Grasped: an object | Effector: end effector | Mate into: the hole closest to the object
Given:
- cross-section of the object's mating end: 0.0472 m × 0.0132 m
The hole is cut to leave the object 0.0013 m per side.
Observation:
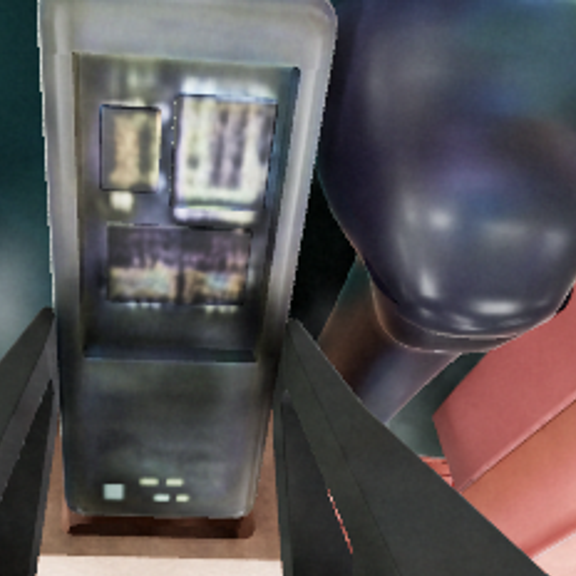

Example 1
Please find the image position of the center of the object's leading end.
(160, 503)

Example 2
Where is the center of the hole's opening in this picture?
(159, 509)

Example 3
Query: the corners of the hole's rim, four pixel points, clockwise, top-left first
(65, 480), (251, 486), (256, 539), (59, 534)

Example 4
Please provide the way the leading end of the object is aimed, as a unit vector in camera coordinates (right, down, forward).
[-0.06, 0.82, 0.56]

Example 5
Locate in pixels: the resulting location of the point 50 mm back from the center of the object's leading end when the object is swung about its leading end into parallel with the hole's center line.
(177, 376)

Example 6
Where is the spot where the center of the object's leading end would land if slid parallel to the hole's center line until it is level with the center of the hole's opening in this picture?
(159, 509)

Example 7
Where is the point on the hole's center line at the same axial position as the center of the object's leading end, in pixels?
(160, 503)

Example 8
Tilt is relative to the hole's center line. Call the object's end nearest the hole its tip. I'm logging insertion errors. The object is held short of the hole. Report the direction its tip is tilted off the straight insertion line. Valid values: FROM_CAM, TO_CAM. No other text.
TO_CAM

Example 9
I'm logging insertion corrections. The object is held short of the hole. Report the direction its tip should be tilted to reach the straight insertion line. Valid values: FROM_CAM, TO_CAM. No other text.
FROM_CAM

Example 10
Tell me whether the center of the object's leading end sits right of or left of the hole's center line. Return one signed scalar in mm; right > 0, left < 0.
0

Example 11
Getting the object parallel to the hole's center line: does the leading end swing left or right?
left

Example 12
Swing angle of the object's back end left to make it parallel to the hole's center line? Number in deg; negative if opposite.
-3
